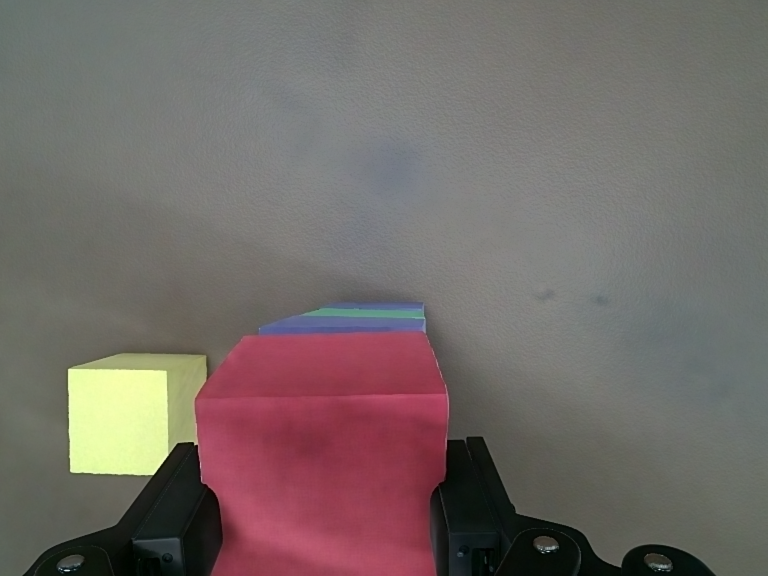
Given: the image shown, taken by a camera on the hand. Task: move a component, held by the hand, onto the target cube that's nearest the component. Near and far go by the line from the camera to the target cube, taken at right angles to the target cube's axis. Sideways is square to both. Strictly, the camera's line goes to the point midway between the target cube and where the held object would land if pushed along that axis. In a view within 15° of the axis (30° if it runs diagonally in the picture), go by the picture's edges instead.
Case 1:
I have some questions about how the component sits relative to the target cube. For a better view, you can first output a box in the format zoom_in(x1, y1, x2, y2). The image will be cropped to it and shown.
zoom_in(150, 270, 430, 550)
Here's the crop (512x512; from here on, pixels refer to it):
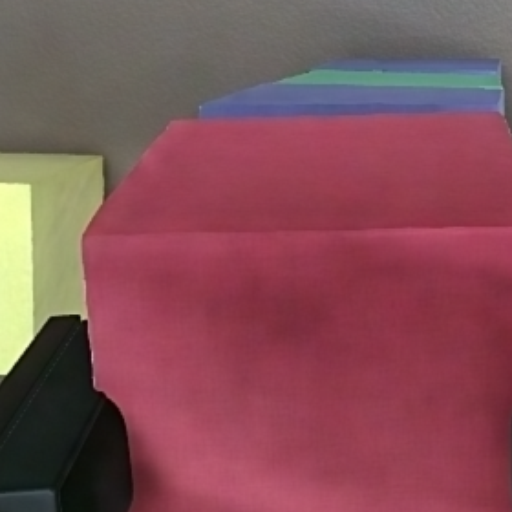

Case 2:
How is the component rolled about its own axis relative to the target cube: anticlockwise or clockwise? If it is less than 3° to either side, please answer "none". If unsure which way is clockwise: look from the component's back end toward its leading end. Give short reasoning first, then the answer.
Across its leading end, its midline runs from (177, 274) to (502, 263)
Matched to the target cube, that would run from (177, 271) to (502, 266)
So it's rolled about 1° anticlockwise
=> none

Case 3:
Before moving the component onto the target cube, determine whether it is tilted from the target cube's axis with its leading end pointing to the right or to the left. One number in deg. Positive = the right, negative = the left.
-10

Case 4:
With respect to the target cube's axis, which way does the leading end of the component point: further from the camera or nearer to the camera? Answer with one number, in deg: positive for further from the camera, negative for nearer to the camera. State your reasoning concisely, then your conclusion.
Leading end at (341, 269)
50 mm back along its center line: (325, 412)
If it were straight, that would be at (285, 359)
The difference has a component of 25.4 px further from the camera
At about 7.01 px/mm, that's 25.4 / 7.01 = 3.6 mm
Its back end leans asin(3.6 / 50) = 4° that way, so its leading end points nearer to the camera
=> -4

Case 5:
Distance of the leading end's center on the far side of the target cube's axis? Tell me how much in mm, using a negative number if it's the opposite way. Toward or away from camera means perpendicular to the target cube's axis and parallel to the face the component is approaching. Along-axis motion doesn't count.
0.0
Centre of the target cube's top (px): (346, 257)
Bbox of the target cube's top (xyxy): [195, 99, 500, 417]
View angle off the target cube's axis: 16°
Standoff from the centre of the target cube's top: 8.1 mm
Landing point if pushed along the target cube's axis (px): (347, 258)
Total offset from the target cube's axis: 0.3 mm
